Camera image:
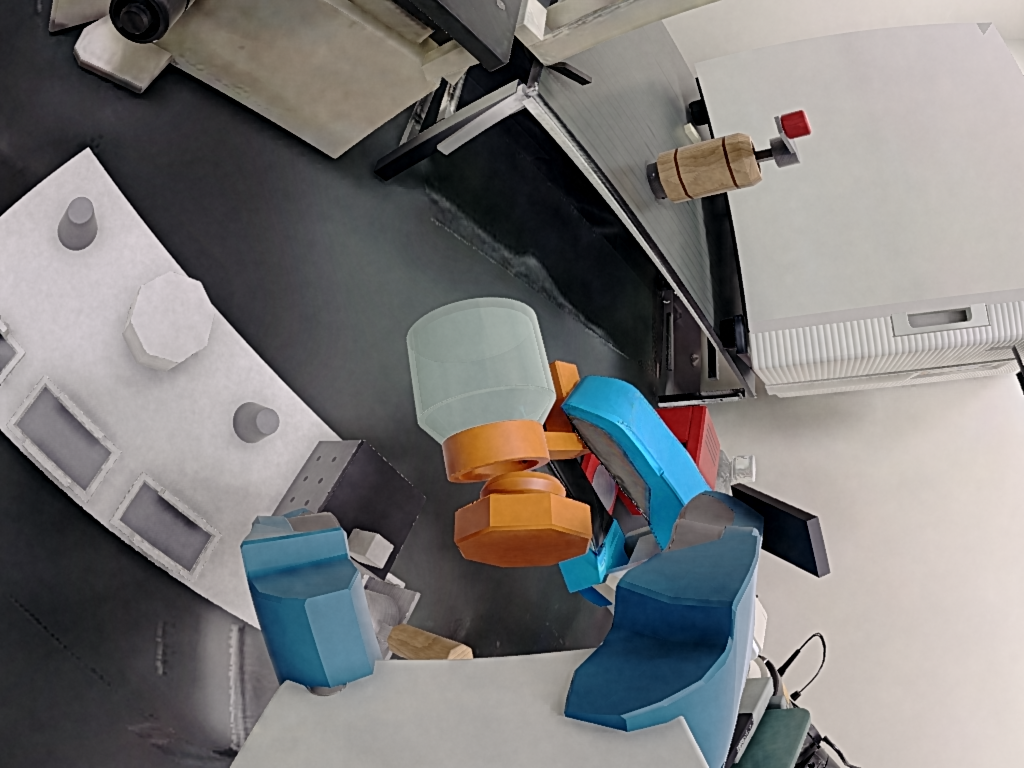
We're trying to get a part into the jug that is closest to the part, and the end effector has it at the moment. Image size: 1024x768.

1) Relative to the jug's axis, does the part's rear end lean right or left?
left
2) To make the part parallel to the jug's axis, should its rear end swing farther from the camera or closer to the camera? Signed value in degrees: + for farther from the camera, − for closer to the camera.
+18
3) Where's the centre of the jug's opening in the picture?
(499, 470)
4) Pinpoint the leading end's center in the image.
(522, 488)
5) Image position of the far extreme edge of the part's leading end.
(523, 504)
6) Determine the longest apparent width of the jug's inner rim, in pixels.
82 px
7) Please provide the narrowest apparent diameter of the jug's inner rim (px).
13 px
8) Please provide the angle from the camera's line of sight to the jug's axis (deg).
81 degrees
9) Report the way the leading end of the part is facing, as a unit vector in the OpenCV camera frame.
[-0.01, -0.80, 0.60]
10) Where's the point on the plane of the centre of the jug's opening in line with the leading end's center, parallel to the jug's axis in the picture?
(516, 461)
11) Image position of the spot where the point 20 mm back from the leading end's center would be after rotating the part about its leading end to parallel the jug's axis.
(534, 543)
